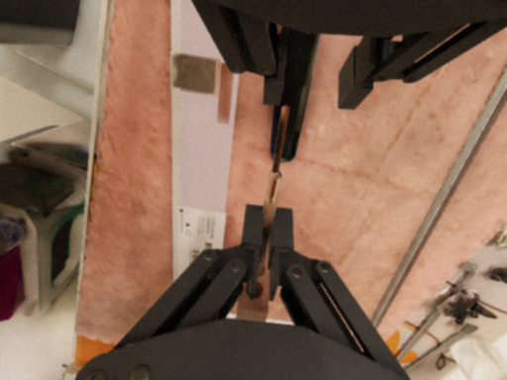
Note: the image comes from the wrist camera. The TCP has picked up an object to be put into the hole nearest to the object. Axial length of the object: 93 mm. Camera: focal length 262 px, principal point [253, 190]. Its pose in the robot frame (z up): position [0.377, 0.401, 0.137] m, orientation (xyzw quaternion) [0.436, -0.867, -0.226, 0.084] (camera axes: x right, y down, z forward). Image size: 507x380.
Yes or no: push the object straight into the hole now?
No. Shift the object 3.2 mm away from the camera. Then guide it straight in.
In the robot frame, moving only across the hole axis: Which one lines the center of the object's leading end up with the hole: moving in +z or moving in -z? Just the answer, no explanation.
-z
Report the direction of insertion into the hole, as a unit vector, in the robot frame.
[-0.71, 0.65, -0.27]
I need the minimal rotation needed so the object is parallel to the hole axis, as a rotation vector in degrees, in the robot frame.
[0, 0, 0]
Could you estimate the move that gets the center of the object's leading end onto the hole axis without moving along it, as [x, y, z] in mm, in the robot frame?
[0.7, -0.5, -3.1]
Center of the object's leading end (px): [258, 270]
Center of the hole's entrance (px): [254, 289]
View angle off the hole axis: 26°
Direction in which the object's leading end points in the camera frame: [-0.08, 0.72, 0.69]
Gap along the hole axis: 28.9 mm
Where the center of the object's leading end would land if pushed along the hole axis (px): [254, 294]
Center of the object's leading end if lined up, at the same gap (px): [258, 265]
